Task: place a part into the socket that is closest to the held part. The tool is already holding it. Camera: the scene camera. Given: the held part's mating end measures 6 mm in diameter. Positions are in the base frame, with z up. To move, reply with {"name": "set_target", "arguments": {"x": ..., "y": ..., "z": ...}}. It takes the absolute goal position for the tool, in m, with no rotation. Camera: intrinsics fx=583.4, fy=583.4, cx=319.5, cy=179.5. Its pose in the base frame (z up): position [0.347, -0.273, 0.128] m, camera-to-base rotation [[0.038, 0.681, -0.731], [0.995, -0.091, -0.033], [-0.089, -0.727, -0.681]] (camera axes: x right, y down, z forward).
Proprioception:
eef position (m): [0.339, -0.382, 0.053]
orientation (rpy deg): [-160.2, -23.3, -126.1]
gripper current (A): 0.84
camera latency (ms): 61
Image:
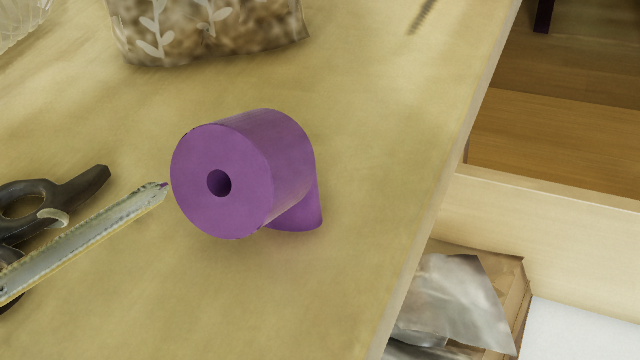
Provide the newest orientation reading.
[-160.2, -23.3, -126.1]

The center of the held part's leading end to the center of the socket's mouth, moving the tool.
{"name": "set_target", "arguments": {"x": 0.326, "y": -0.372, "z": 0.041}}
